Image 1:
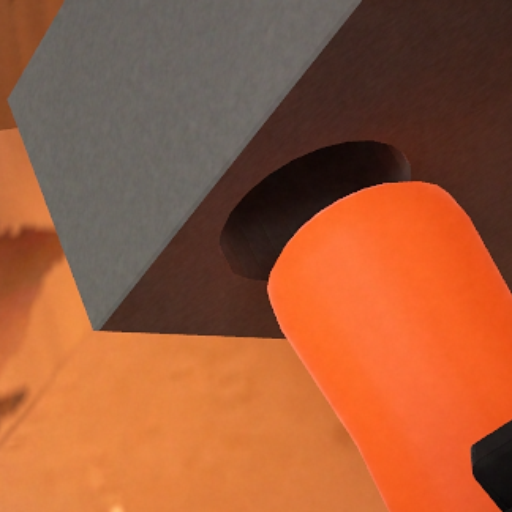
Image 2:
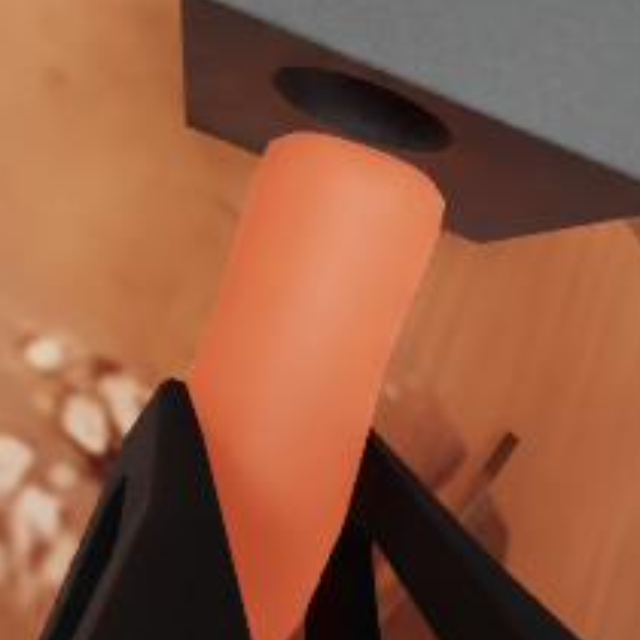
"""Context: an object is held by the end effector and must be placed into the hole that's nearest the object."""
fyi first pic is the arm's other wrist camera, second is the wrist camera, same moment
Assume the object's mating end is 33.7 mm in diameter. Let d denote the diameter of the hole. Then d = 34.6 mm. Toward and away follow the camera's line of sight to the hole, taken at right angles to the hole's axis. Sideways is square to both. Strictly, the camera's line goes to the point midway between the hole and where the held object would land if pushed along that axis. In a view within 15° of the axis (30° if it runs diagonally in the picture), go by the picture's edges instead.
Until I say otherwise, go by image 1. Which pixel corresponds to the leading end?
[355, 243]
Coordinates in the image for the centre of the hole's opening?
[316, 215]
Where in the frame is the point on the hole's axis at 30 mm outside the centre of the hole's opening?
[397, 363]
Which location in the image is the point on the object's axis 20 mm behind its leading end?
[414, 342]
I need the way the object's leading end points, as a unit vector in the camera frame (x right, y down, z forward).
[-0.38, -0.77, 0.52]
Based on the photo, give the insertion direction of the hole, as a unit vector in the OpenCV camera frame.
[-0.37, -0.78, 0.50]
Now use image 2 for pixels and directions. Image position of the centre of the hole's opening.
[361, 112]
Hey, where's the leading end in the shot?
[359, 164]
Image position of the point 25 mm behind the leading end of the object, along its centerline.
[312, 301]
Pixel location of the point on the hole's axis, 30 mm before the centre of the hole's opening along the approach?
[300, 272]
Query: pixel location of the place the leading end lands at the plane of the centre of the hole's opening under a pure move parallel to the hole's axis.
[375, 120]
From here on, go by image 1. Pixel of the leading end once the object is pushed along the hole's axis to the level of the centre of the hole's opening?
[332, 203]
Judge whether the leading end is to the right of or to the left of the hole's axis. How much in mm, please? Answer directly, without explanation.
3 mm right
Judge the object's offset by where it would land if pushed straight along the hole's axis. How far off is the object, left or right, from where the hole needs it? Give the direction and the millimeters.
3 mm right
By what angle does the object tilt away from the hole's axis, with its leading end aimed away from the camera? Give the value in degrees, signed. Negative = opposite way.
0.6
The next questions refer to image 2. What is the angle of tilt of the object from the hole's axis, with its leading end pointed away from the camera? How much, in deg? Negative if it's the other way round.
-0.4
